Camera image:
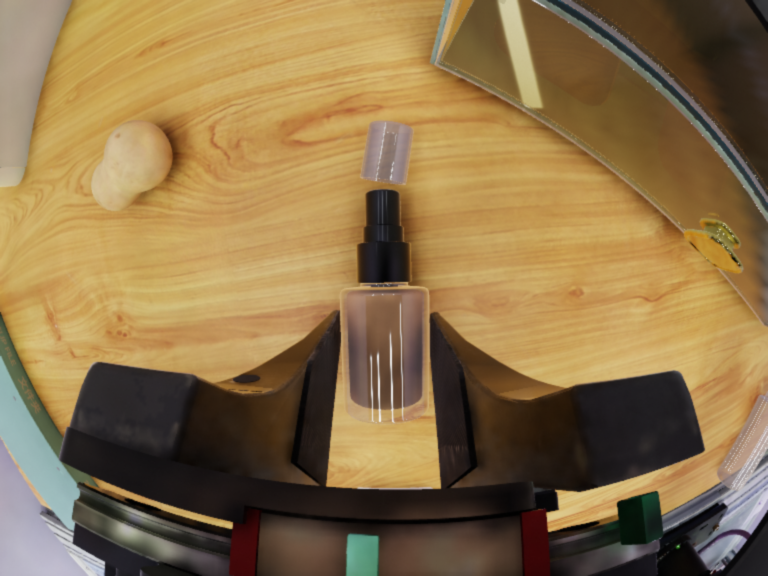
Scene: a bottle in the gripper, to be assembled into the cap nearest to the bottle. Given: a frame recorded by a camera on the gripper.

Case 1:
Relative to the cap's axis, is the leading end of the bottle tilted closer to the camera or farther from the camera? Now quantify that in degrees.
12° farther
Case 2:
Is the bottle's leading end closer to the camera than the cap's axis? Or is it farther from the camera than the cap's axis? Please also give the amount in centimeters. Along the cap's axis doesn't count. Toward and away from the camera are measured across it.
Hard to tell from this view: probably between 1.10 cm closer and 1.20 cm farther. I'd look again from closer, or from another side.
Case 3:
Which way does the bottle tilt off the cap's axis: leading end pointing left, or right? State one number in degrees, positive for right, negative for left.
-9
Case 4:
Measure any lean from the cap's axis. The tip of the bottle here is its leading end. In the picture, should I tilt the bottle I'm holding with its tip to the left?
No
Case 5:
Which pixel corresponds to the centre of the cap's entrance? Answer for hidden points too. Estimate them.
(382, 180)
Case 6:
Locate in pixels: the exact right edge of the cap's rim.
(404, 184)
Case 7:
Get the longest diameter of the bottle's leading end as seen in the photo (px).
35
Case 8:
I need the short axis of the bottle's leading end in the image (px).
8
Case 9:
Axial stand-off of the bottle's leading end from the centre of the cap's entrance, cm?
0.51 cm
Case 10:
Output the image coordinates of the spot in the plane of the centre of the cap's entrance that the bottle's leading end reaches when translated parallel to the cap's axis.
(384, 181)
